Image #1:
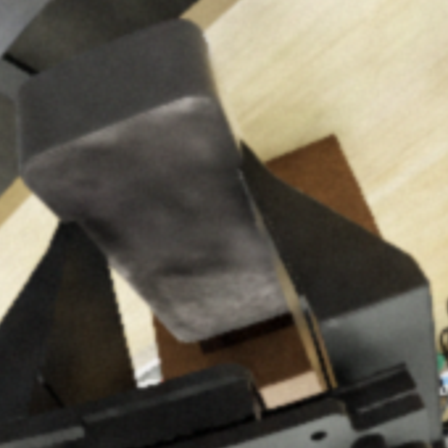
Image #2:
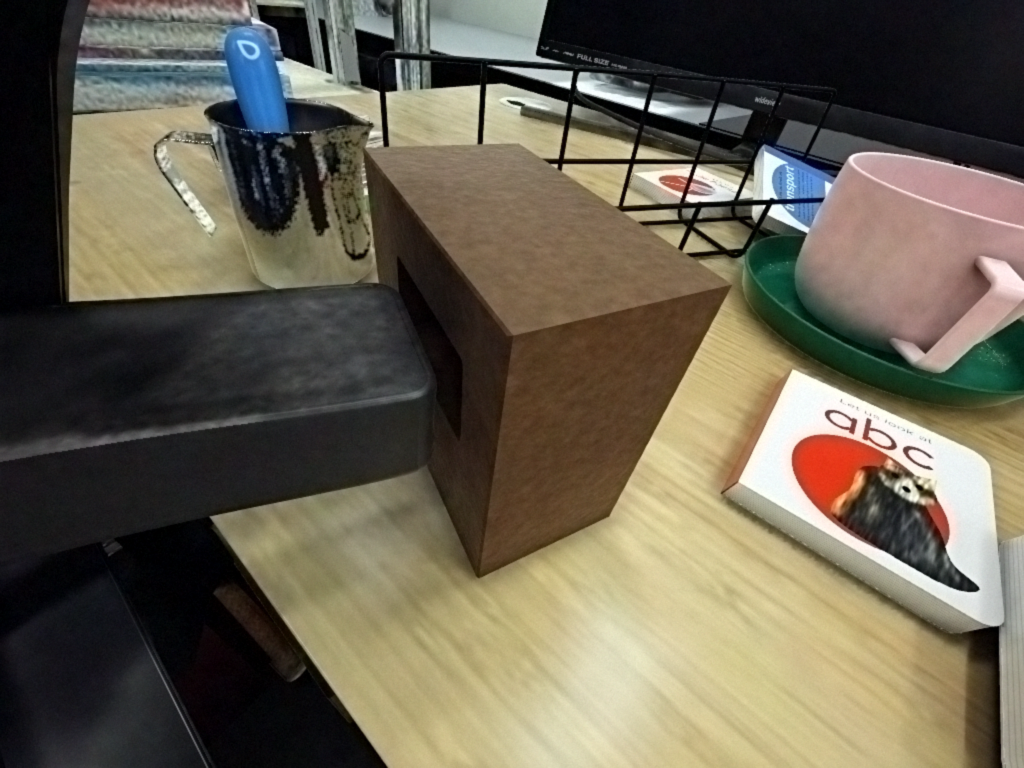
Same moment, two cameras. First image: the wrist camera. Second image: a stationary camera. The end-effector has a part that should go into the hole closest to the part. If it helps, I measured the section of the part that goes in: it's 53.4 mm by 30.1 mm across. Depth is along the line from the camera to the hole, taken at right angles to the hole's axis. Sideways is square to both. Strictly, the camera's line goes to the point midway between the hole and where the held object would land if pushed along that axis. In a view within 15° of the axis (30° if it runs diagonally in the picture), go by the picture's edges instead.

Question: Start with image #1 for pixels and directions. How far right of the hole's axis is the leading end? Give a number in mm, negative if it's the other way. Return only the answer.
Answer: -4.7

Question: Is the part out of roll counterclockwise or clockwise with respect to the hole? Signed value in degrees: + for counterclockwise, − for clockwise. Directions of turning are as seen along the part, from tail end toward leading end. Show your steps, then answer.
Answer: Across its leading end, its midline runs from x=185, y=312 to x=289, y=276
Matched to the hole, that would run from x=184, y=312 to x=289, y=277
So it's rolled about 1° counterclockwise
=> 1

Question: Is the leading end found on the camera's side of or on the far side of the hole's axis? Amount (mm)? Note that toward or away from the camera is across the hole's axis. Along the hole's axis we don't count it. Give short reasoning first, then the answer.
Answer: Image #1: leading end at x=236, y=295, hole at x=256, y=301
Image #2: leading end at x=418, y=368, hole at x=425, y=342
Let g be the gap along the axis, d the offset away from image #1's camera, and s the offset to the right in image #1
s ≈ -4.7 mm
In image #1 it looks 6.9 mm out along the axis: 0.5 g + 0.86 d + 0.02 s = 6.9
In image #2 it looks 3.8 mm out along the axis: 0.97 g + 0.08 d + 0.23 s = 3.8
Solving: g = 4.6 mm, d = 5.5 mm
=> Far side, 5.5 mm

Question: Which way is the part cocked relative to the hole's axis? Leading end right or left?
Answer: Left

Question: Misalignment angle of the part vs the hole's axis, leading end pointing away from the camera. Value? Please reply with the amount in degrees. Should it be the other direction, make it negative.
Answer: 5

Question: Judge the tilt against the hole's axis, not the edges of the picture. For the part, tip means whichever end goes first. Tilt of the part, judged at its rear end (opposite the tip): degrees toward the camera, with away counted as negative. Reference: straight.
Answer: 5°
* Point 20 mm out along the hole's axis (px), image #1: x=240, y=280
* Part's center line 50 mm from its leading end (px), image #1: x=199, y=238
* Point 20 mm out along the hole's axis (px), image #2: x=357, y=358
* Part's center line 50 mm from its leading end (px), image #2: x=215, y=395
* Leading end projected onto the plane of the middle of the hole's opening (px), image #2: x=433, y=364
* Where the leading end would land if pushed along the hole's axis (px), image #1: x=240, y=299

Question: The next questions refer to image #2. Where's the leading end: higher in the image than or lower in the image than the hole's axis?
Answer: Lower

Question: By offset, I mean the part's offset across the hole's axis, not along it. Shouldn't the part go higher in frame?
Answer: Yes
